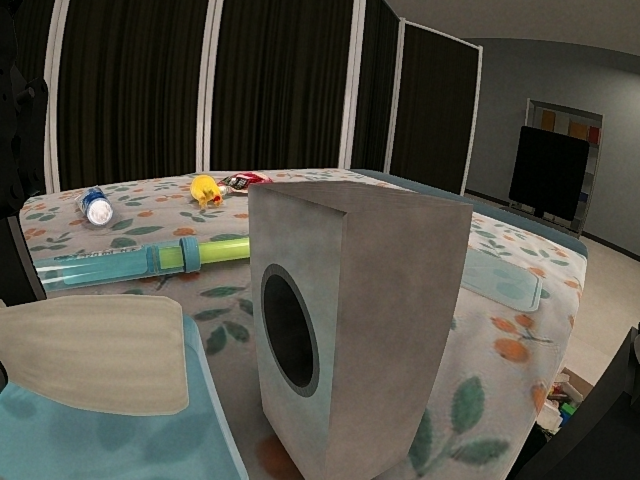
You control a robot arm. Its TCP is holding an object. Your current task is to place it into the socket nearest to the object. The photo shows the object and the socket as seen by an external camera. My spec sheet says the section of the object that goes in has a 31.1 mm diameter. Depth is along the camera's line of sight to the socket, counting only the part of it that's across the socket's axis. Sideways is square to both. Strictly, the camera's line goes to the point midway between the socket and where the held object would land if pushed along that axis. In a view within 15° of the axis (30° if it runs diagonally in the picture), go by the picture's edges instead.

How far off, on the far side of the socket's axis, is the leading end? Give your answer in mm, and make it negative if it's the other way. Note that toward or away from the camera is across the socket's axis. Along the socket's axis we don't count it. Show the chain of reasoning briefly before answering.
Leading end at [184, 355], socket at [284, 332]
Gap along the axis ≈ 28.5 mm
Pushed straight in, it lands at [284, 333]
Its miss has a component of 0.2 px farther from the camera
Scale that way ≈ 1.16 px/mm
Offset = 0.2 / 1.16 = 0.2 mm
Final answer: +0.2
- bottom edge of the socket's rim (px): [300, 387]
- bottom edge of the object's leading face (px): [189, 408]
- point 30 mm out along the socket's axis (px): [178, 355]
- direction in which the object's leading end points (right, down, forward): [0.90, 0.04, 0.43]
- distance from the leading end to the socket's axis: 0.3 mm
